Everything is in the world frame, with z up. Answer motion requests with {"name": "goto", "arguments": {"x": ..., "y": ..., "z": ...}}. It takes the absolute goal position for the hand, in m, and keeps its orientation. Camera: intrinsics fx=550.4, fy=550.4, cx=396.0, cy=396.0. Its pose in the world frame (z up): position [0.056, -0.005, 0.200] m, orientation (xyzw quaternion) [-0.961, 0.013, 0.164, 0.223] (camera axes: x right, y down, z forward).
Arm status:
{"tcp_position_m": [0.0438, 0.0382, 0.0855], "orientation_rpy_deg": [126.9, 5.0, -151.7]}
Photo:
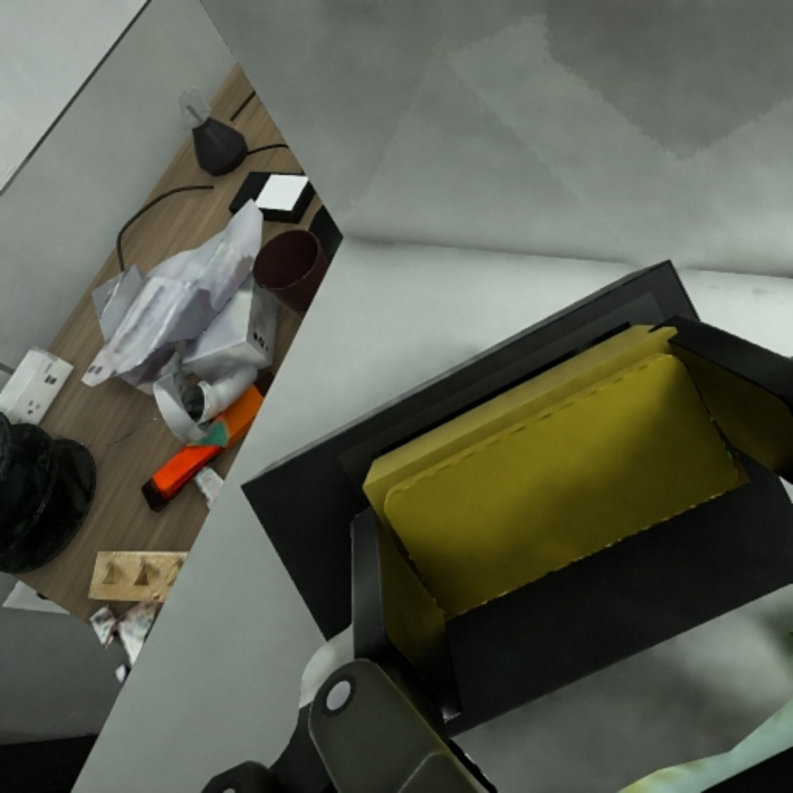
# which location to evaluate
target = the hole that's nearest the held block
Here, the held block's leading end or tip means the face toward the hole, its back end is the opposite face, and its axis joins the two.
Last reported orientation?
[126.9, 5.0, -151.7]

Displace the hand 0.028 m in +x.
{"name": "goto", "arguments": {"x": 0.0718, "y": 0.0382, "z": 0.0855}}

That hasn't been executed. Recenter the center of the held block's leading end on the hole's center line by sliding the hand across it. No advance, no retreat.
{"name": "goto", "arguments": {"x": 0.0437, "y": 0.0382, "z": 0.0855}}
